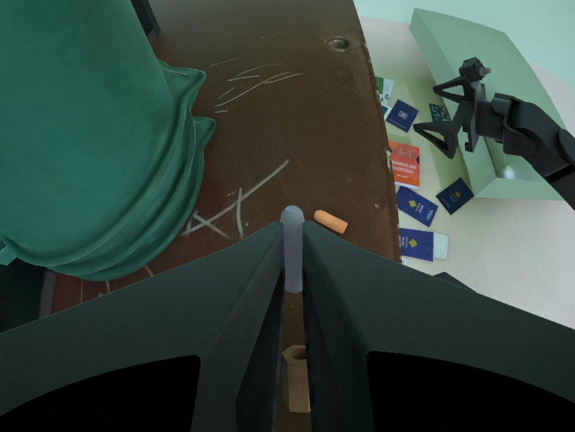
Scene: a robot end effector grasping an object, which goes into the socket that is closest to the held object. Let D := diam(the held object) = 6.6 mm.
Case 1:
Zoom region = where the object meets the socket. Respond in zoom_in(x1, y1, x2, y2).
zoom_in(190, 172, 450, 432)
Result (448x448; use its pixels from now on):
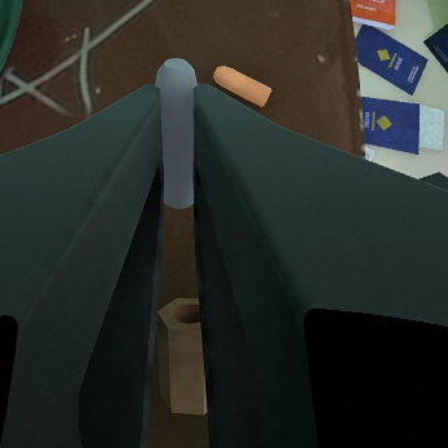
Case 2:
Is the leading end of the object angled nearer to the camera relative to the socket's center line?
no
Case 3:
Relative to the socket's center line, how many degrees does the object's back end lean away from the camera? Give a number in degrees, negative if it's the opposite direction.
-23
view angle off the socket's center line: 56°
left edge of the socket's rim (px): (171,313)
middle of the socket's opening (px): (190,313)
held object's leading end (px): (179,198)
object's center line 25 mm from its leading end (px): (176,80)
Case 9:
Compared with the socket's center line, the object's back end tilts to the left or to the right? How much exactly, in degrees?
0°
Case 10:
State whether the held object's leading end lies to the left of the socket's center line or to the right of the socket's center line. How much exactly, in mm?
left, 1.6 mm
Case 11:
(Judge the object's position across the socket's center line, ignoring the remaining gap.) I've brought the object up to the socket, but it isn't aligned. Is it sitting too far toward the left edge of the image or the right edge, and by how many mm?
The left edge, 1.6 mm
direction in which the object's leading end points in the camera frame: [0.04, 0.88, 0.47]
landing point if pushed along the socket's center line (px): (182,314)
